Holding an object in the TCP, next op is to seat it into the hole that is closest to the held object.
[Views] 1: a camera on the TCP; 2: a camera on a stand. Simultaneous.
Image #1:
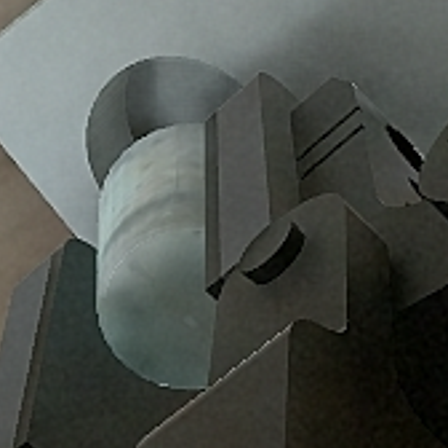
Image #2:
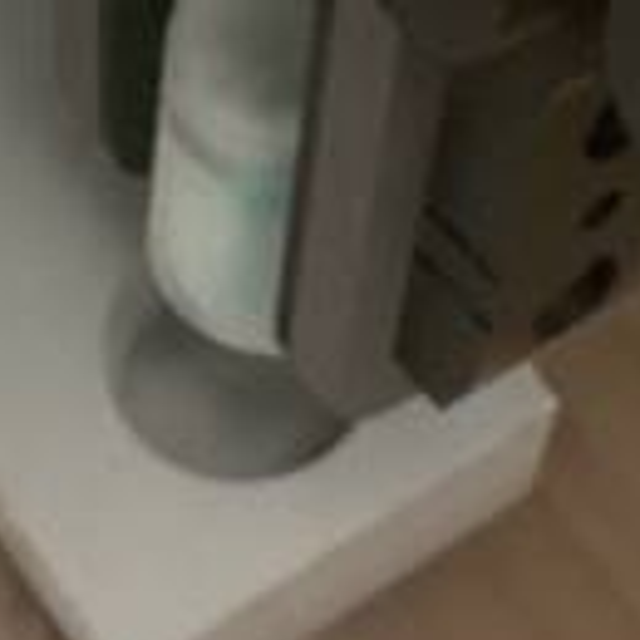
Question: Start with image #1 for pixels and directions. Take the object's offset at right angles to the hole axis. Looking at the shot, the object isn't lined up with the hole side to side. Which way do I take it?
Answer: Left

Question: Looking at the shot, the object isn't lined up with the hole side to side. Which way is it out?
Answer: Right

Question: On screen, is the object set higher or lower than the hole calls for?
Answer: lower

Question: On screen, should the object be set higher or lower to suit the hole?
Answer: higher

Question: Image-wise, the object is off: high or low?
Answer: Low

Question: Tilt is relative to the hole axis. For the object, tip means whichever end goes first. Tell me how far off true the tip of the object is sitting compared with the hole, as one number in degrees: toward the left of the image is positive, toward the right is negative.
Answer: 16°

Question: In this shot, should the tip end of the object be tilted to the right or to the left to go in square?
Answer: It should be tilted to the right.

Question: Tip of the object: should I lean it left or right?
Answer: Right.
